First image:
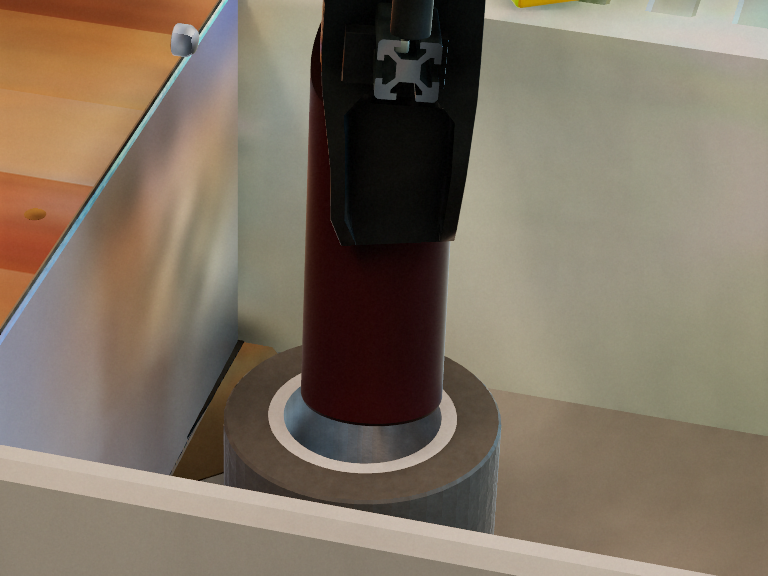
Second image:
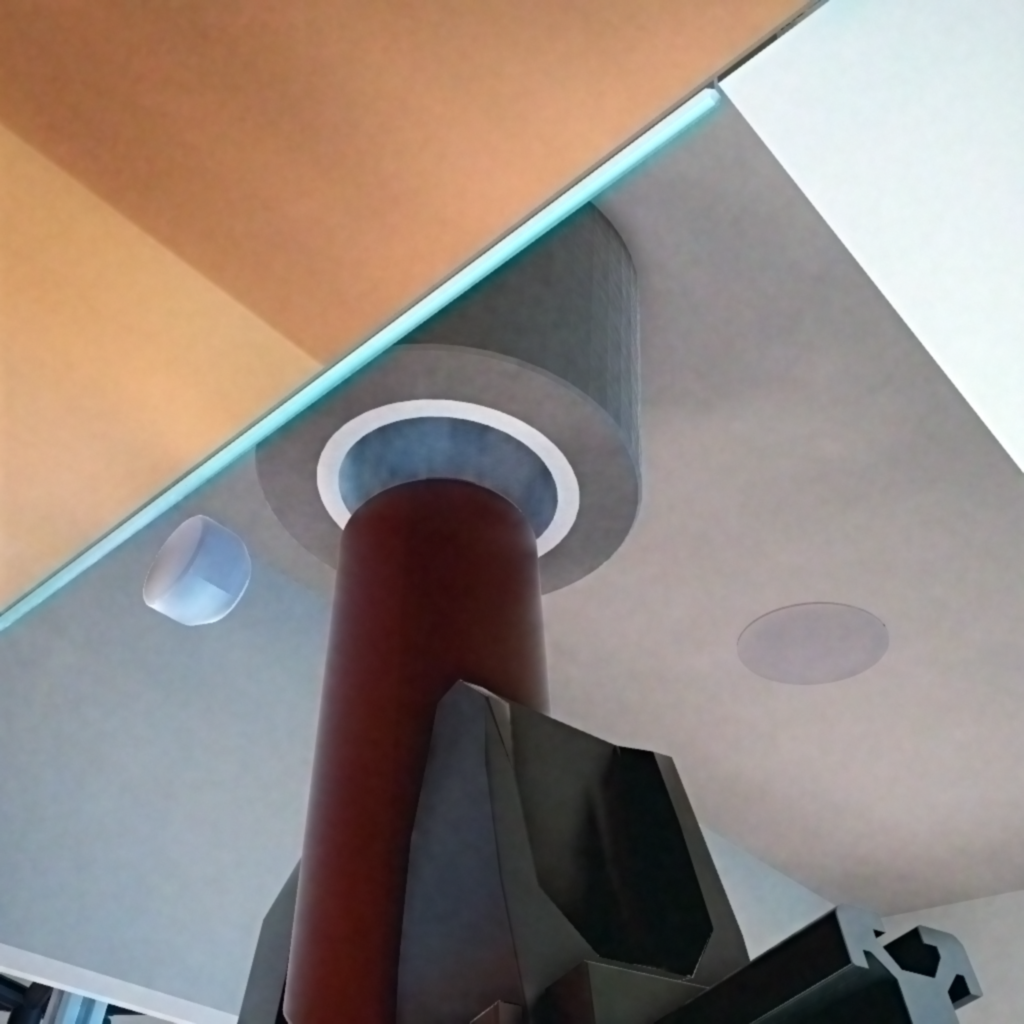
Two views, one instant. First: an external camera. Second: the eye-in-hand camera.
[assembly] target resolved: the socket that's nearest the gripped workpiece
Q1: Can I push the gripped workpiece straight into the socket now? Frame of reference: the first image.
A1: Not yet. Swing the gripped workpiece's rear end 11 degrees toward the camera, pivoting on its leading end. Shift the gripped workpiece 1.5 mm left and 3.5 mm away from the camera. Then guide it straight in.
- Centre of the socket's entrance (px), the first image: (362, 415)
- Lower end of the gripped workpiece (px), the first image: (371, 397)
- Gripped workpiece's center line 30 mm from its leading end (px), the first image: (377, 251)
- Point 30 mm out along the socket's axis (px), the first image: (366, 286)
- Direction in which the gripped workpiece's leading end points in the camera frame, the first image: [-0.04, 0.92, 0.38]
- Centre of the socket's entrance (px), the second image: (448, 495)
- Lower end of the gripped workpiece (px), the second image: (438, 550)
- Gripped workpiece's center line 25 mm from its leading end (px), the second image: (436, 693)
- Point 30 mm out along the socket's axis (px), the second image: (420, 682)
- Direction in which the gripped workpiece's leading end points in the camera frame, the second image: [-0.04, -0.65, 0.76]
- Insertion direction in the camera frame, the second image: [0.07, -0.76, 0.64]
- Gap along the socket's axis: 6.9 mm
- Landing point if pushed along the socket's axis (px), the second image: (444, 512)
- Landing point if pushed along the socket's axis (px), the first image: (370, 426)
